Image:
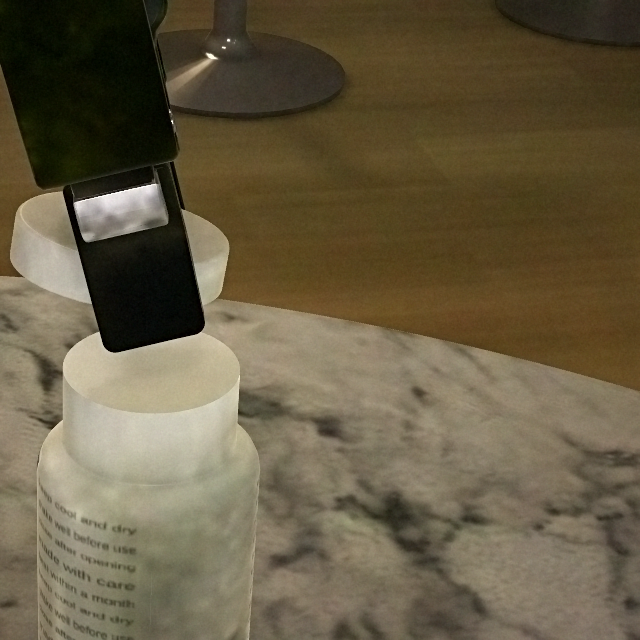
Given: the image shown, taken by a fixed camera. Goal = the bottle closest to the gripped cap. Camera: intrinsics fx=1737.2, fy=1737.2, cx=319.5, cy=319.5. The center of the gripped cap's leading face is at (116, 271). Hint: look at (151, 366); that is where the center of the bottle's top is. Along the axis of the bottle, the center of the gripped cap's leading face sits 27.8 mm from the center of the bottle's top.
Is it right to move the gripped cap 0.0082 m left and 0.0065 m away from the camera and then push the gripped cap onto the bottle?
Not yet. That move goes the wrong way. Swing the gripped cap's tail end 8° left and 7° towards the camera, pivoting on its leading end. Shift the gripped cap 0.0082 m right and 0.0065 m away from the camera. Then push it straight on.
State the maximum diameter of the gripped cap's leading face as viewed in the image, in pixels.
214 px
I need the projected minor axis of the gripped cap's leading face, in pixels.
73 px
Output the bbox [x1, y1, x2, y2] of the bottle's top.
[62, 323, 240, 412]
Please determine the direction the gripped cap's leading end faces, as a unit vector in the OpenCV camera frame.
[-0.19, 0.92, 0.35]
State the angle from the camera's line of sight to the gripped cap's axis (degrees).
70°
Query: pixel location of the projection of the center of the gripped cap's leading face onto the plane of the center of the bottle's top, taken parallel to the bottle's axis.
(115, 379)
